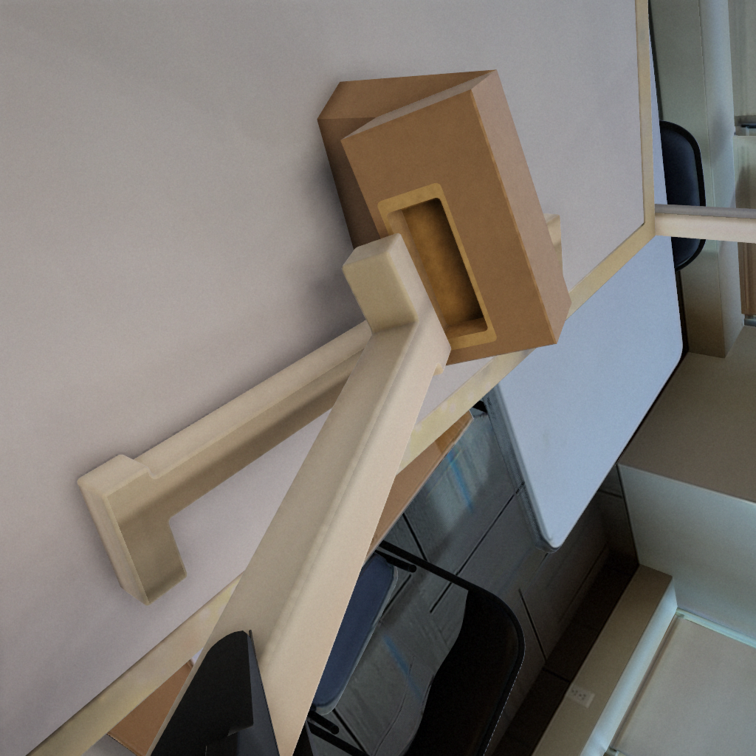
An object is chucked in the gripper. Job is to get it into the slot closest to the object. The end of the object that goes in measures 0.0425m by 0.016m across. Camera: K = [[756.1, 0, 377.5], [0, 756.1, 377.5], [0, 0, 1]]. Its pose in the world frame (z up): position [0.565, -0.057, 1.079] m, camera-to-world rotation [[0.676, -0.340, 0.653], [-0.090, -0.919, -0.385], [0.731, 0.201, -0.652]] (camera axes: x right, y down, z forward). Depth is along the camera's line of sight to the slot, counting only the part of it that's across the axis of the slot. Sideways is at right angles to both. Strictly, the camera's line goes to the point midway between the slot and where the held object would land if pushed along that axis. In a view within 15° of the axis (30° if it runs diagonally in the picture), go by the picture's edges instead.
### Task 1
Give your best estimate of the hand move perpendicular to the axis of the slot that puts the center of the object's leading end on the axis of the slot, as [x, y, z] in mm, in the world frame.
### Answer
[3.0, 7.6, 10.4]
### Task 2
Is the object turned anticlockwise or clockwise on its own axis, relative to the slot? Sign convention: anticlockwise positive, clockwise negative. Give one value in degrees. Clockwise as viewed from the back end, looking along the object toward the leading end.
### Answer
1
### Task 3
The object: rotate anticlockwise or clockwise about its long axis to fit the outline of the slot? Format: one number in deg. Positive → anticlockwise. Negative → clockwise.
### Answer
-1
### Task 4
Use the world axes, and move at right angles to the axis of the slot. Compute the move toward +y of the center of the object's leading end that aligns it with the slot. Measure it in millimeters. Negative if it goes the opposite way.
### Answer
7.6
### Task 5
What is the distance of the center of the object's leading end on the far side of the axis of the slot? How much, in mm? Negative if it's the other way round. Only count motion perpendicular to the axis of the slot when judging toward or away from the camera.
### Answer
12.8
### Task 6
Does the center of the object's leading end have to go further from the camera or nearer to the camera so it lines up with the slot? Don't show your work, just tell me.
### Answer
nearer
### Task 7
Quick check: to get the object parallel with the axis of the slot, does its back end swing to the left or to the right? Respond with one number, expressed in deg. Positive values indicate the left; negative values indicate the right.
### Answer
6
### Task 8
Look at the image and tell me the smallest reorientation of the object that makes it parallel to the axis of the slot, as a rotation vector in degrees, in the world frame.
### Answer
[0, -6, -2]
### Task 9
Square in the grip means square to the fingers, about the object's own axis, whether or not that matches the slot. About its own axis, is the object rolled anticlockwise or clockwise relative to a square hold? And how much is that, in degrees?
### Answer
1 degree clockwise
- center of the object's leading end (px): [404, 298]
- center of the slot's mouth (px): [438, 272]
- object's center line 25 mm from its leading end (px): [385, 337]
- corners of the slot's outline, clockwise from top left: [385, 213], [439, 196], [488, 330], [437, 341]
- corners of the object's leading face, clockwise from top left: [354, 246], [400, 230], [453, 348], [408, 360]
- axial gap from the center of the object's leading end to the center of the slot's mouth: 3.1 mm
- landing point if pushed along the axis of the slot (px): [408, 294]
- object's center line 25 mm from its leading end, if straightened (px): [376, 334]
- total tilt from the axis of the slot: 6 degrees
